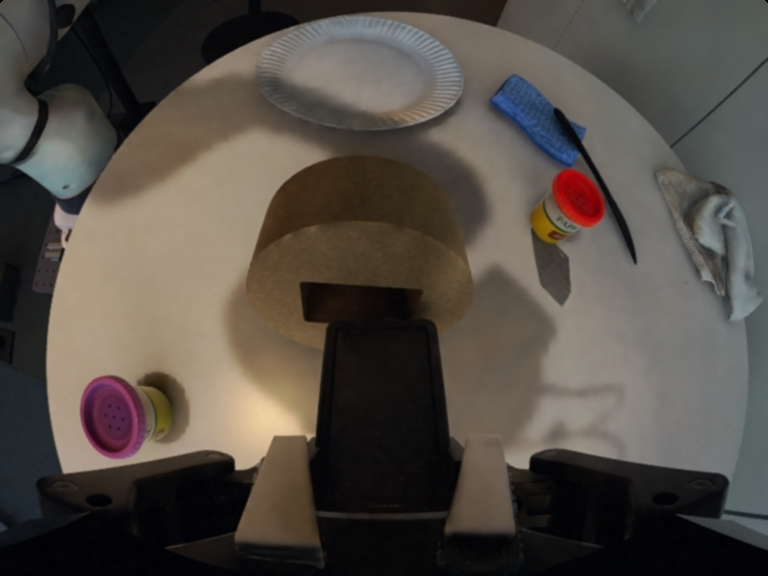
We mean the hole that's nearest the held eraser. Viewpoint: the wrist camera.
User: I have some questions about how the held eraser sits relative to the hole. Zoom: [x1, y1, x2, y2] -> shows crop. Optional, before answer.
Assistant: [160, 216, 520, 576]
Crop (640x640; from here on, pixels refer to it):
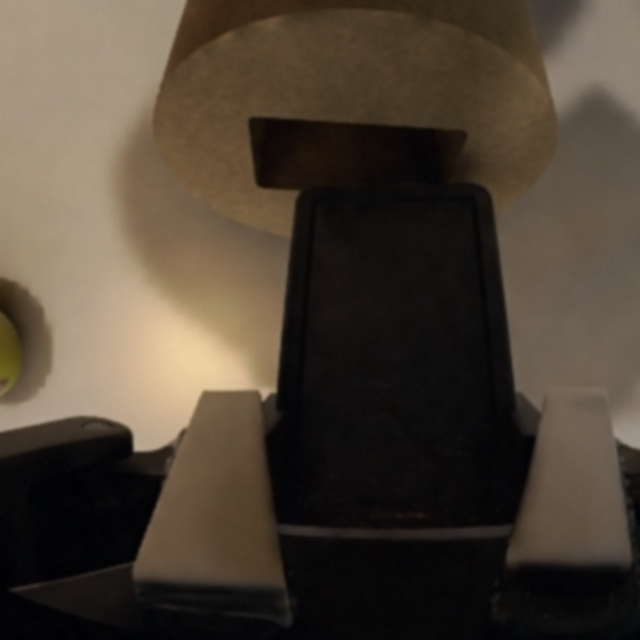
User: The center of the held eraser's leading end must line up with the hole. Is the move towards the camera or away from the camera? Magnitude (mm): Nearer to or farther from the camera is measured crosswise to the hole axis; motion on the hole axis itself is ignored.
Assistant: 10 mm towards
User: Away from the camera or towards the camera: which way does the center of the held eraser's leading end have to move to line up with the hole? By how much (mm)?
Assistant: 10 mm towards
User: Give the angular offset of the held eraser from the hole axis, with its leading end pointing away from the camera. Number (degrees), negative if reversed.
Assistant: 6.4
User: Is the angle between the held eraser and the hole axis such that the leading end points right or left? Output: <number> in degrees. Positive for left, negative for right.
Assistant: -0.8
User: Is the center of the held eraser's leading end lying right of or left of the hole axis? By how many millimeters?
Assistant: 11 mm right
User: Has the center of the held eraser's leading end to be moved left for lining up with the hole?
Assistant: yes
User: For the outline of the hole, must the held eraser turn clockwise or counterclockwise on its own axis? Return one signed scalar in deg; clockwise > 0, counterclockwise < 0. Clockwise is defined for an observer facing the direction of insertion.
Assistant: 7.8
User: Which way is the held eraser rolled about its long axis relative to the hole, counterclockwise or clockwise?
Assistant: counterclockwise
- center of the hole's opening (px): [354, 162]
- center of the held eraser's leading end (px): [394, 213]
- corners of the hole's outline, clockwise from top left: [247, 116], [469, 130], [441, 198], [256, 188]
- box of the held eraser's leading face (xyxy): [303, 180, 484, 241]
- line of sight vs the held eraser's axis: 55.9°
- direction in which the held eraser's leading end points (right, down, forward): [-0.01, -0.74, 0.67]
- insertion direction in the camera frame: [-0.02, -0.81, 0.59]
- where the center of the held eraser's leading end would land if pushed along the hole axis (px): [393, 180]
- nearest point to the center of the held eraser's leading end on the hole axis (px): [353, 196]
